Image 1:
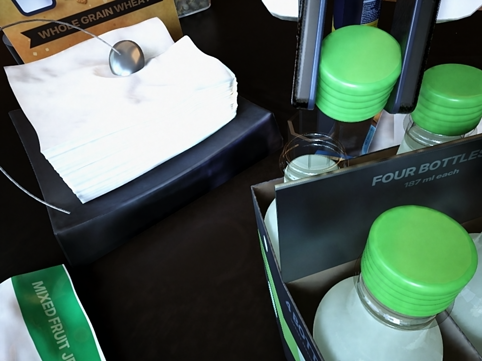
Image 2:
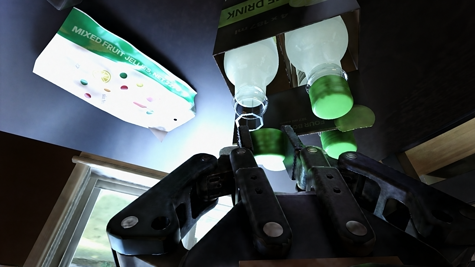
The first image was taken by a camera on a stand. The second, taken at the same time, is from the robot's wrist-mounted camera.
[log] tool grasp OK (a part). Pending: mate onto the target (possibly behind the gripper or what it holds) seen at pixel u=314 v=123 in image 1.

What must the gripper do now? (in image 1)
Tilt the part's rear end 6° left and 16° away from the camera, pivoting on its leading end. Shift the part 10.6 mm left and 2.6 mm towards the camera. Then guide it straight on.
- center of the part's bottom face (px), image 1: (348, 92)
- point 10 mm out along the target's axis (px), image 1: (316, 100)
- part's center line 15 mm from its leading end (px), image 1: (358, 59)
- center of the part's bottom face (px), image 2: (265, 135)
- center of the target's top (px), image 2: (249, 122)
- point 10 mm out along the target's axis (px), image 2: (249, 133)
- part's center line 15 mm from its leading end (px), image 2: (266, 156)
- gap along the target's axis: 12.0 mm
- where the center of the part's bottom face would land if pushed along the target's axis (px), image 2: (264, 121)
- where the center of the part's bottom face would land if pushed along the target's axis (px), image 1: (344, 120)
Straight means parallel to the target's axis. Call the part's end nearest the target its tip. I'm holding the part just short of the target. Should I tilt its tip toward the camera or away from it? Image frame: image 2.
Away from the camera.
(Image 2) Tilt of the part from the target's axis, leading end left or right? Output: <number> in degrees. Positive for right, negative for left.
-3
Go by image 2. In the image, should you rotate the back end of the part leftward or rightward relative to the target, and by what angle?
Leftward, 3°
